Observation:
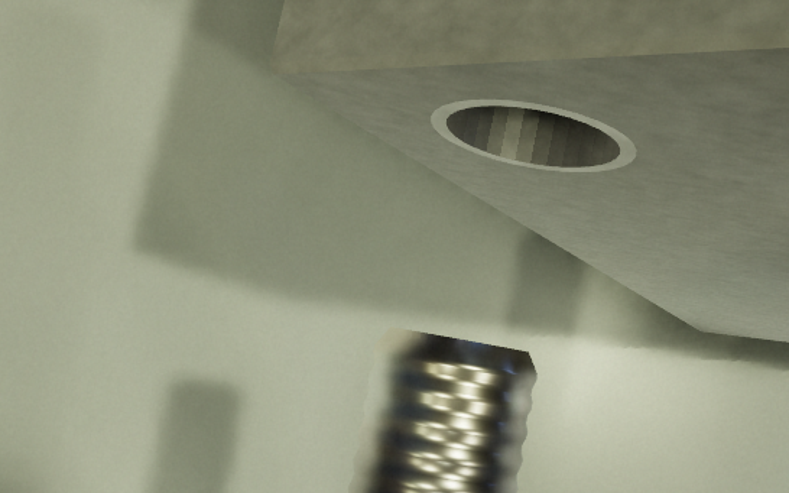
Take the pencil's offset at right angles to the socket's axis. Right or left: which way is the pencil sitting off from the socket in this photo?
left

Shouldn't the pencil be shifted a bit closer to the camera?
No

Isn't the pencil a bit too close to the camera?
Yes

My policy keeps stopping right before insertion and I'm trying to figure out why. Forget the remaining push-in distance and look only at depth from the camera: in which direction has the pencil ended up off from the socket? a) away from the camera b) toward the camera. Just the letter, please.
b

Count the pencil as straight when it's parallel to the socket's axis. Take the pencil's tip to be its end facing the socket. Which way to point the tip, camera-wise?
Away from the camera.

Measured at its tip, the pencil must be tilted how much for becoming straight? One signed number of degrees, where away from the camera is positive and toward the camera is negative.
+4°

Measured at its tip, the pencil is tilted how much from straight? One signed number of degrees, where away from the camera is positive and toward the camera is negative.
-4°
